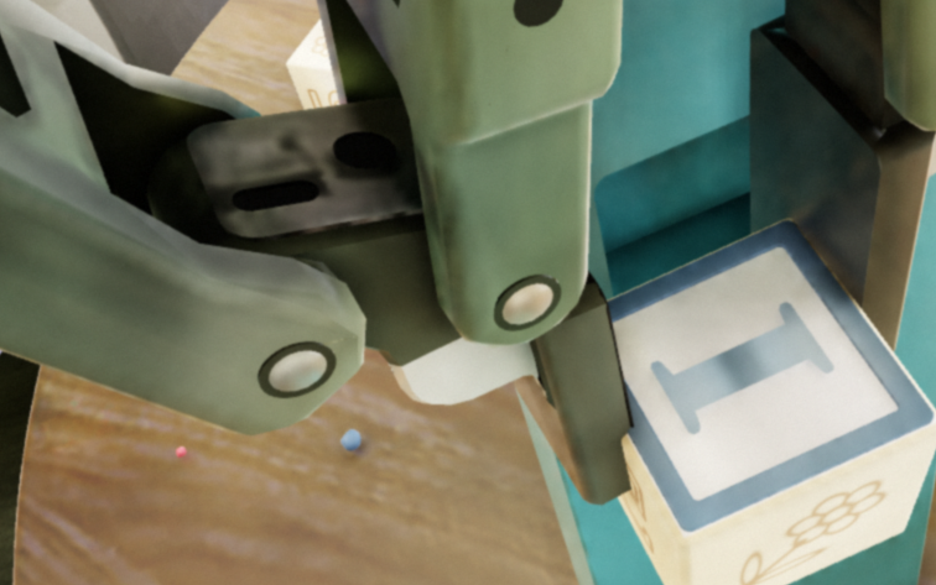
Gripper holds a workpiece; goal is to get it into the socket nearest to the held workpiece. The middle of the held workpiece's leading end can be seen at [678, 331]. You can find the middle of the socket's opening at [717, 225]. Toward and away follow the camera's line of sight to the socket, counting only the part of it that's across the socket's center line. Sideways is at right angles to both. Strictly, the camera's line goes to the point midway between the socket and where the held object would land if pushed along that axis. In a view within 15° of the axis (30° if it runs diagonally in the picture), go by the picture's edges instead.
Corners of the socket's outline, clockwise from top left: [589, 174], [828, 81], [824, 268], [623, 347]
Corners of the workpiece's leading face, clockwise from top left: [553, 311], [793, 208], [780, 348], [582, 434]
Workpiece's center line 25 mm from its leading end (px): [778, 507]
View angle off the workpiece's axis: 62°
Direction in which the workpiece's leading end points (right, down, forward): [-0.36, -0.79, 0.49]
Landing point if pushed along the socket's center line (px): [636, 260]
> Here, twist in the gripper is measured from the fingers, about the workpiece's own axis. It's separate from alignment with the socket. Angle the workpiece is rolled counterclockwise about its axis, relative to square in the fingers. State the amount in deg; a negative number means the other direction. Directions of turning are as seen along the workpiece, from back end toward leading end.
1
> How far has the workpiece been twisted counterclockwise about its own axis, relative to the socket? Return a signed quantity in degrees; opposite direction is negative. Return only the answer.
1
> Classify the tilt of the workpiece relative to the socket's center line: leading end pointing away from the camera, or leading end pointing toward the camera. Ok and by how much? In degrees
Toward, 9°
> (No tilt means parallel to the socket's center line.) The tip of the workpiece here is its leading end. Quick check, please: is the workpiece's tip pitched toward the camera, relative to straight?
Yes
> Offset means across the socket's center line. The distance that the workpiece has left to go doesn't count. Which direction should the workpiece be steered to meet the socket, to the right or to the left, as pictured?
It should be steered to the right.
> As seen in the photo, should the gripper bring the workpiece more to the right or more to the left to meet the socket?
It should bring it more to the right.
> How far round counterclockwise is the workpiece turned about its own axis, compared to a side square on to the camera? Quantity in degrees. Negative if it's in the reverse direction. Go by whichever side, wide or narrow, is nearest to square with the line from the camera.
-13
